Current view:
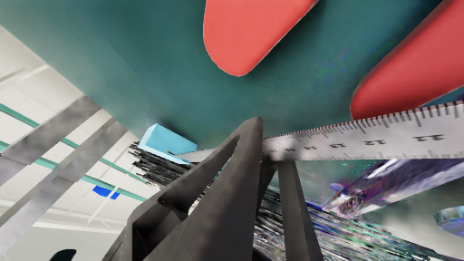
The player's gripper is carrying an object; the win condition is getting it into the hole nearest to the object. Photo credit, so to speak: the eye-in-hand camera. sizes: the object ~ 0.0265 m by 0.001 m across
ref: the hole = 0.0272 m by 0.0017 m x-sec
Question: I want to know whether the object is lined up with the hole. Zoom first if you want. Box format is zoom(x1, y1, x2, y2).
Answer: zoom(140, 110, 240, 210)
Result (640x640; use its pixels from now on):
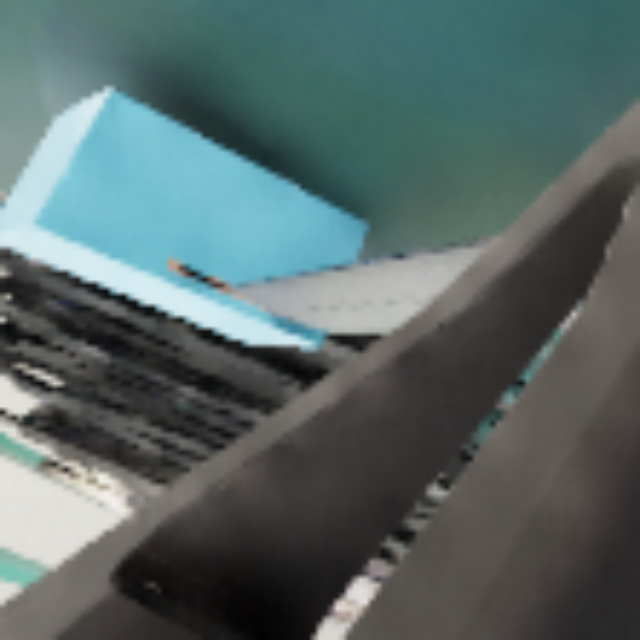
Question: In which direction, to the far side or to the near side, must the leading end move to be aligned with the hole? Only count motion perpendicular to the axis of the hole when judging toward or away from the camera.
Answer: near side
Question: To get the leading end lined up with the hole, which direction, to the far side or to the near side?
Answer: near side
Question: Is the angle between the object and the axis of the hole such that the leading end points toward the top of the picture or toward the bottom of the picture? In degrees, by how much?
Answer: 1.4° down
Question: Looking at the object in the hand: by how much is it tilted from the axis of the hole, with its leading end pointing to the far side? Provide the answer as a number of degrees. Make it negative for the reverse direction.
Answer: 10.3
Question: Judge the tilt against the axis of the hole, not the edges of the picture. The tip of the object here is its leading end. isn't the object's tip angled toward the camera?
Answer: no
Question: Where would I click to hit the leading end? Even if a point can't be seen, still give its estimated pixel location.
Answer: (273, 310)
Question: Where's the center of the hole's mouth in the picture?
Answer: (232, 291)
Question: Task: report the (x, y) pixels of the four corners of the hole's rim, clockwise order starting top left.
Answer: (181, 265), (283, 309), (280, 316), (178, 272)
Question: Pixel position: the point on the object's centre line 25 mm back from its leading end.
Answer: (307, 307)
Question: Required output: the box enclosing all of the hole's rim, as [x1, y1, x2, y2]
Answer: [178, 265, 283, 316]
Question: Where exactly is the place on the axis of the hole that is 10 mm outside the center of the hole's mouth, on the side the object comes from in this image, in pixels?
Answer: (251, 290)
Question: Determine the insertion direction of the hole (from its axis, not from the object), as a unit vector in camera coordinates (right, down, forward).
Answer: [-0.71, 0.14, 0.69]
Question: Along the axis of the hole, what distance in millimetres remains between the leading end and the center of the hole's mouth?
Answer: Unclear at this size: probably 0 to 8 mm. A closer look would settle it.
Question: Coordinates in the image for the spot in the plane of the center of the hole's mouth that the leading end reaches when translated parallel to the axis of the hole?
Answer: (265, 310)
